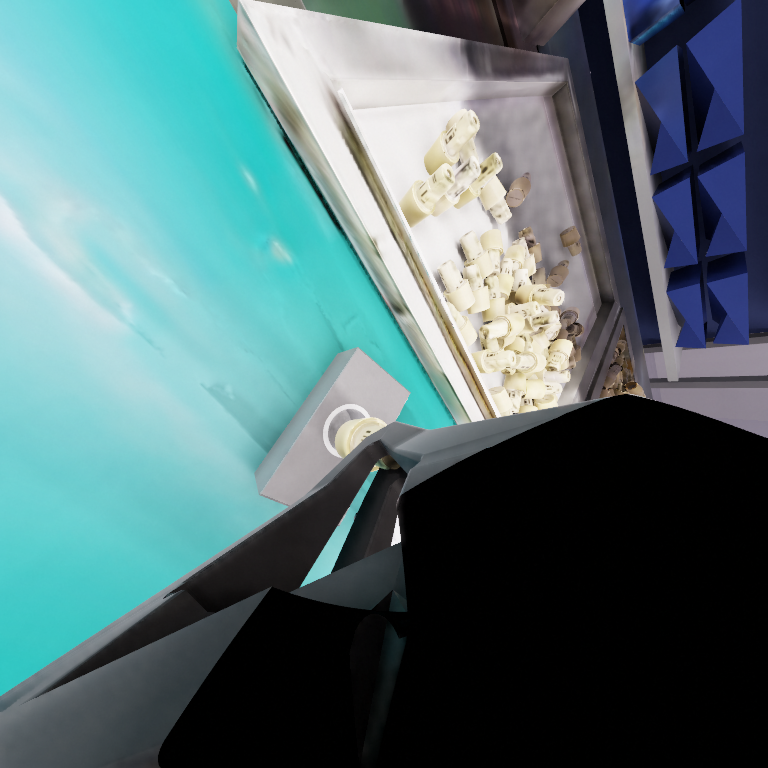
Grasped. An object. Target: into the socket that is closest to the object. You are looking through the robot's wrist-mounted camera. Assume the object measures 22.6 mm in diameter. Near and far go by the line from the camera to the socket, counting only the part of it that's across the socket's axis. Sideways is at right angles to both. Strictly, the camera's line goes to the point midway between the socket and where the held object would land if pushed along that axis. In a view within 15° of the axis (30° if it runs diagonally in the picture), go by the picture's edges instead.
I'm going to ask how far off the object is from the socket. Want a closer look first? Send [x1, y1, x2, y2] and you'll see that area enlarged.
[300, 380, 400, 480]
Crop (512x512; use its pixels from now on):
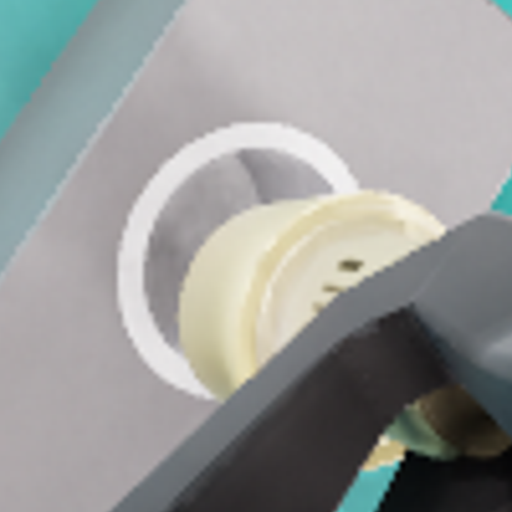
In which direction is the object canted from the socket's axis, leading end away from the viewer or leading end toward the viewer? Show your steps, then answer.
Leading end at x=277, y=307
10 mm back along its center line: x=318, y=318
If it were straight, that would be at x=325, y=329
The difference has a component of 10.3 px toward the viewer
At about 9.64 px/mm, that's 10.3 / 9.64 = 1.1 mm
Its back end leans asin(1.1 / 10) = 6° that way, so its leading end points away from the viewer
Final answer: Away
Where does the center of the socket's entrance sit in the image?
x=251, y=260
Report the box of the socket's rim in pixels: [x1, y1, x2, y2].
[143, 147, 349, 373]
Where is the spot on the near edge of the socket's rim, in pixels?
x=153, y=218
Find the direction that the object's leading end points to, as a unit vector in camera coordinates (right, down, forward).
[-0.48, 0.12, 0.87]
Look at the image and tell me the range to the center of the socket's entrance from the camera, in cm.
12.6 cm
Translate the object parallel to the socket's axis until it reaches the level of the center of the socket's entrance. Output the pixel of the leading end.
x=241, y=291
